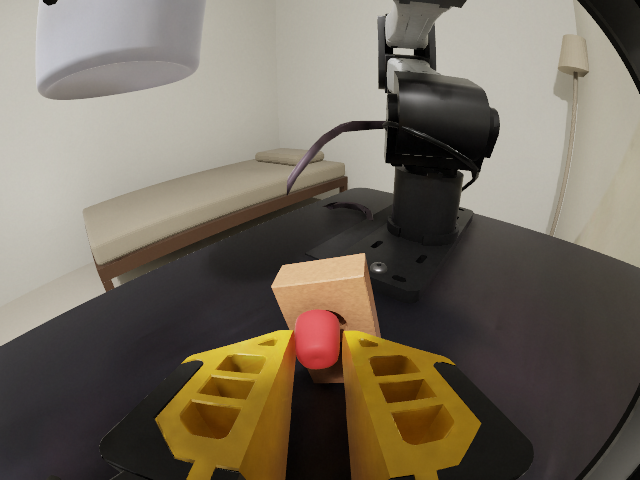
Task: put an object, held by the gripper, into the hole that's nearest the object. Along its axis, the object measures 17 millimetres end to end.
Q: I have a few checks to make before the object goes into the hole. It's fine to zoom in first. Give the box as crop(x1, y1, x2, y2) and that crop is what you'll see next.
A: crop(270, 290, 370, 390)
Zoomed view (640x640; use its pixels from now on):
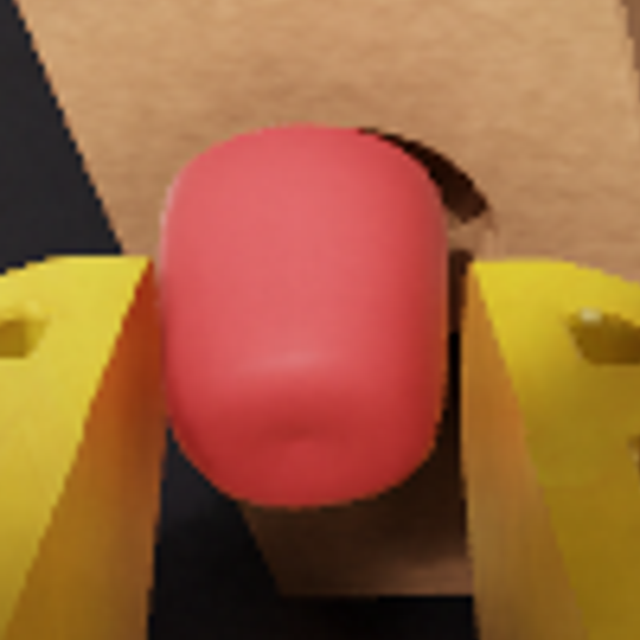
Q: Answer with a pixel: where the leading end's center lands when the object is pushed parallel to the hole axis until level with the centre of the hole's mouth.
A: [310, 192]
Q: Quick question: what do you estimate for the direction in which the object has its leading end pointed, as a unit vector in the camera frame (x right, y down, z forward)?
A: [0.00, -0.50, 0.87]
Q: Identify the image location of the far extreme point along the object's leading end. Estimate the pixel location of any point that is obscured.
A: [284, 305]
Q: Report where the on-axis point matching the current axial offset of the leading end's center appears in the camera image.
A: [341, 269]
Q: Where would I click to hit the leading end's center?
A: [304, 216]
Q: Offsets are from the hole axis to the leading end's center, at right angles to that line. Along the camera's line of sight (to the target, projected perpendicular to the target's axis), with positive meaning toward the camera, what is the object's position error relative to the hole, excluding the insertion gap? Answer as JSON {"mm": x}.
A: {"mm": 3.6}
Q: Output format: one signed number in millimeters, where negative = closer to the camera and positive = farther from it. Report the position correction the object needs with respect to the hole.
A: 3.6
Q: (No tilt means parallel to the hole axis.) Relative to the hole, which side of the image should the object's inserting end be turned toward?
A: Right
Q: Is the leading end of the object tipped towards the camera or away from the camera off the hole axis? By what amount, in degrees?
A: 2° towards
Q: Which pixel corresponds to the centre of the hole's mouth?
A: [347, 245]
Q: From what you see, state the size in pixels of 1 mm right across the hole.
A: 16.8
